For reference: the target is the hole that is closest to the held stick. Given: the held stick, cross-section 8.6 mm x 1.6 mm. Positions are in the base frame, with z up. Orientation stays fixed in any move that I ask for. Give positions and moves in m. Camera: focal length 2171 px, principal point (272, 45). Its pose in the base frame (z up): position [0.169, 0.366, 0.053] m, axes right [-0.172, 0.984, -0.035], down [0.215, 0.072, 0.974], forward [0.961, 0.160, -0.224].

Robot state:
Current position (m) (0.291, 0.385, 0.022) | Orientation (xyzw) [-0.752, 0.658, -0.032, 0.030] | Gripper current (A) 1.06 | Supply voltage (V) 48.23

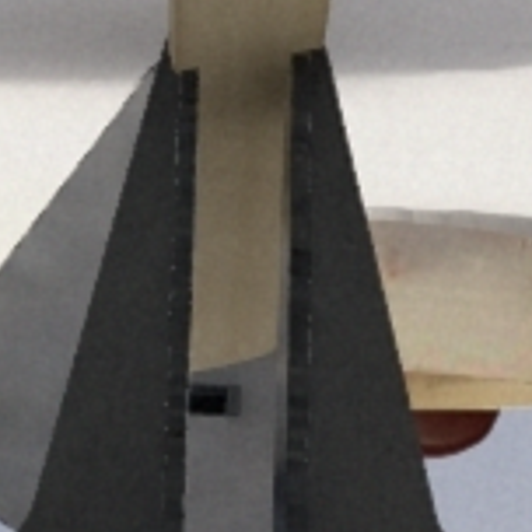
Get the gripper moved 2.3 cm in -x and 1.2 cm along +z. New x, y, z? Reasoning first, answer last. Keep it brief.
Now at (0.291, 0.385, 0.022)
Move by (-0.023, 0.000, 0.012)
x: 0.291 - 0.023 = 0.268
y: 0.385 + 0.000 = 0.385
z: 0.022 + 0.012 = 0.034
So: (0.268, 0.385, 0.034)

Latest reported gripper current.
1.06 A

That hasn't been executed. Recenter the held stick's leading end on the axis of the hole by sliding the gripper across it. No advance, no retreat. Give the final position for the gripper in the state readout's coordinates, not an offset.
(0.291, 0.381, 0.024)
